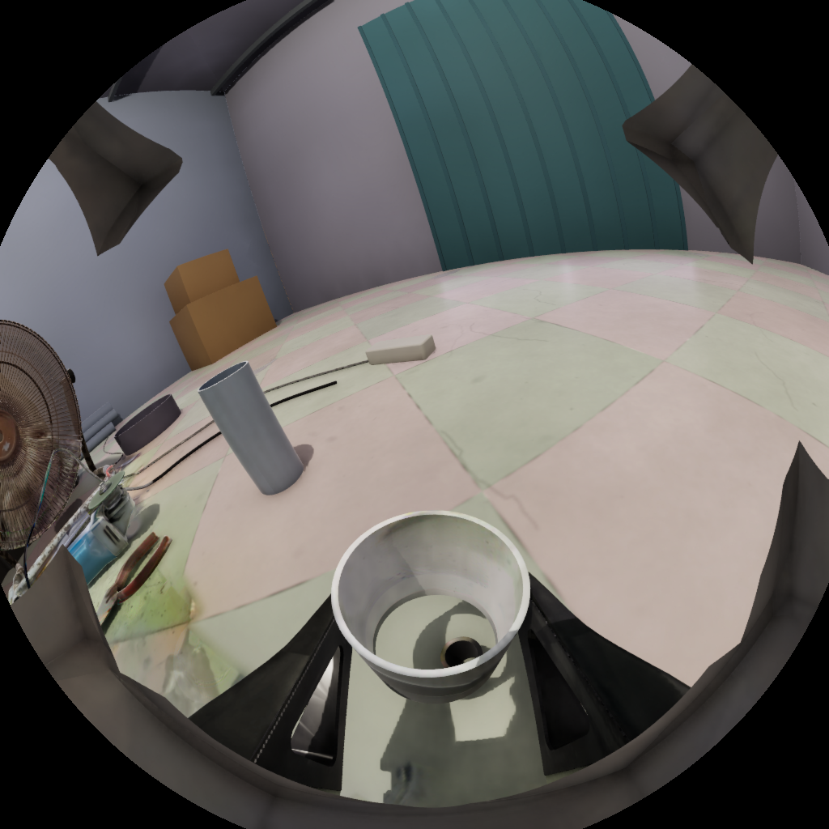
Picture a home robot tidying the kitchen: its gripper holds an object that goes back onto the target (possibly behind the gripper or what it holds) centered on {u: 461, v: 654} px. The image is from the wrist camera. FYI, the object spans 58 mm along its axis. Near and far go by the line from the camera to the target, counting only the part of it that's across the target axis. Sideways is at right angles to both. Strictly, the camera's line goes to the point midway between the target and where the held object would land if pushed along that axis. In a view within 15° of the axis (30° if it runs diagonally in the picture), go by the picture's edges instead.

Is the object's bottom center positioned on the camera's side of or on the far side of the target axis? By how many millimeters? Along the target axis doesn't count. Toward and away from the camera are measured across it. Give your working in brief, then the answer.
Bottom at (435, 644), target at (461, 654)
Gap along the axis ≈ 7.4 mm
Pushed straight on, it lands at (439, 648)
Its miss has a component of 17.3 px away from the camera
Scale that way ≈ 2.06 px/mm
Offset = 17.3 / 2.06 = 8.4 mm
Answer: 8.4 mm to the far side

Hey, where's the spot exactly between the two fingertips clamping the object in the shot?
(432, 594)

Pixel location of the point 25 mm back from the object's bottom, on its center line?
(433, 624)

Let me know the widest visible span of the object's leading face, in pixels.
130

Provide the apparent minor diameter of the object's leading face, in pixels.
112

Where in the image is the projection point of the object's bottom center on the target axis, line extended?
(458, 650)

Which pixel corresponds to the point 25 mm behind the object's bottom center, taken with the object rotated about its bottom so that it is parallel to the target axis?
(419, 626)
